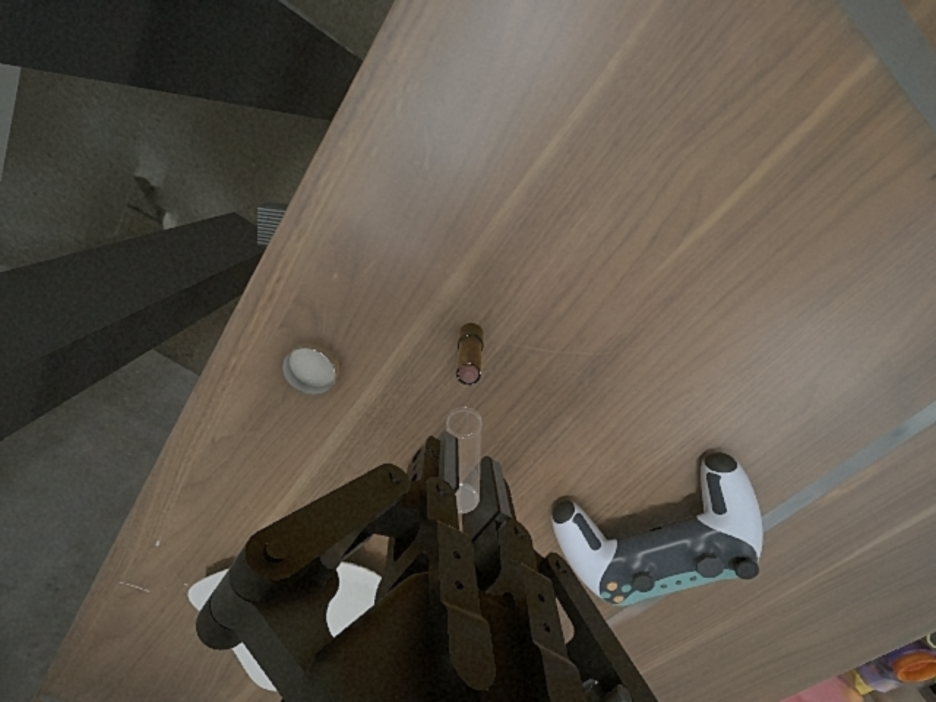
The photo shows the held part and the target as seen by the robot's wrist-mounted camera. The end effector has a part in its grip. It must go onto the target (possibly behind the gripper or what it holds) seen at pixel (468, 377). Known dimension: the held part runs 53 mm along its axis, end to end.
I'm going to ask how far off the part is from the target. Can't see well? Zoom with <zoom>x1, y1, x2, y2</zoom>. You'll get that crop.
<zoom>410, 340, 560, 490</zoom>
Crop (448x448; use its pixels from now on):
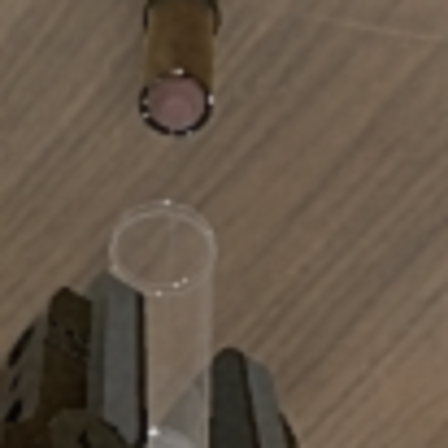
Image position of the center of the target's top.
(175, 112)
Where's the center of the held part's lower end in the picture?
(163, 244)
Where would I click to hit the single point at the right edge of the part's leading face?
(215, 247)
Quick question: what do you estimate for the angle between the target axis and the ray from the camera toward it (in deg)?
30.0
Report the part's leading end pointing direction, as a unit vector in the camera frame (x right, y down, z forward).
[0.04, -0.45, 0.89]
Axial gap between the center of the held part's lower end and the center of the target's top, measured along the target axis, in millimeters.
34 mm
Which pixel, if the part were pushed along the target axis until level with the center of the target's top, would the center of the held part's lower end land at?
(170, 142)
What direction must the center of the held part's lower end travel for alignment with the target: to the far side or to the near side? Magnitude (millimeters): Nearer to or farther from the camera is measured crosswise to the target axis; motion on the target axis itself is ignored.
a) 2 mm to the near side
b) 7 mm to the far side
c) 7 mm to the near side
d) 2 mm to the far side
c
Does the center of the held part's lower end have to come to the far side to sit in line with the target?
no
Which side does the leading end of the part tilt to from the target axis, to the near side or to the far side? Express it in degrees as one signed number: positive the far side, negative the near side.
-0.2
